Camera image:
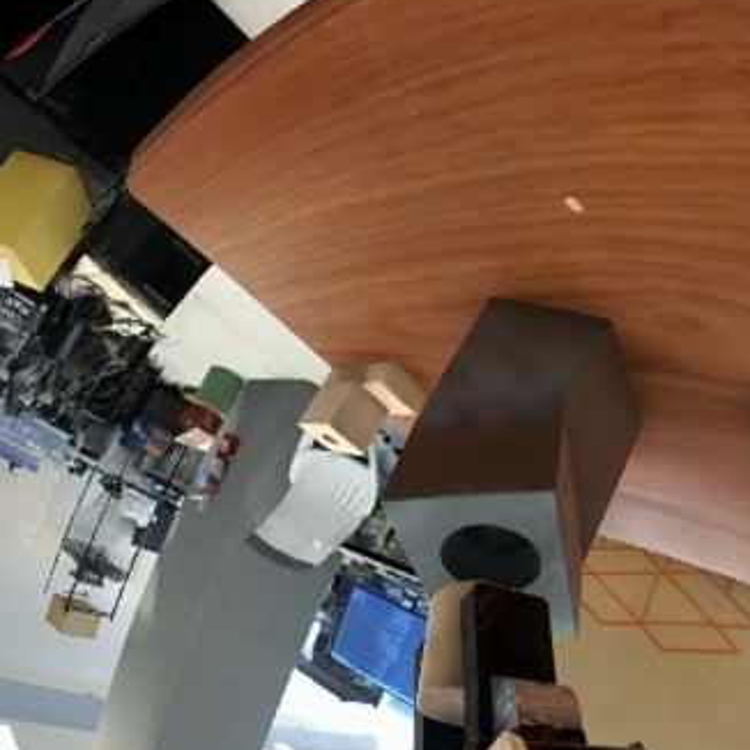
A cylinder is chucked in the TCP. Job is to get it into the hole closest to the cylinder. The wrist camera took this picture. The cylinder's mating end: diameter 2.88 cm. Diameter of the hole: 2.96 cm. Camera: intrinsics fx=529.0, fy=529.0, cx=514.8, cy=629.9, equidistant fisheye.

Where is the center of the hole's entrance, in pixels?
(490, 561)

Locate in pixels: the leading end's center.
(481, 609)

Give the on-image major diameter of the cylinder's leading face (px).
102 px

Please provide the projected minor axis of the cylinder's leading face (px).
55 px

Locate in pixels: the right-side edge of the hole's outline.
(541, 571)

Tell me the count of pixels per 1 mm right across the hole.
3.5

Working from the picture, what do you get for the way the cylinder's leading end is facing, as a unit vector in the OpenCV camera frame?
[0.05, -0.86, 0.50]

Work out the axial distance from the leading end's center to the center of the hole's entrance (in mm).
13.5 mm

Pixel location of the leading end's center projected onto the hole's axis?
(482, 599)

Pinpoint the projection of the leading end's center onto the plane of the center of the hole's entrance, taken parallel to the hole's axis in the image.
(489, 572)

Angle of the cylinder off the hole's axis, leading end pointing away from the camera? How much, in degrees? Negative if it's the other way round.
-2

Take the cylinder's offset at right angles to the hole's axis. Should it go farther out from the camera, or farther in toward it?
Farther in toward the camera, 5.1 mm.

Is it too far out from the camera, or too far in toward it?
Too far out from the camera, 5.1 mm.

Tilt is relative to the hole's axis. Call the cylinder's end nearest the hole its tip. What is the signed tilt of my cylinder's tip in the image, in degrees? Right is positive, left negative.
-5°

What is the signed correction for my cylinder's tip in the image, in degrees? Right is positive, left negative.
5°
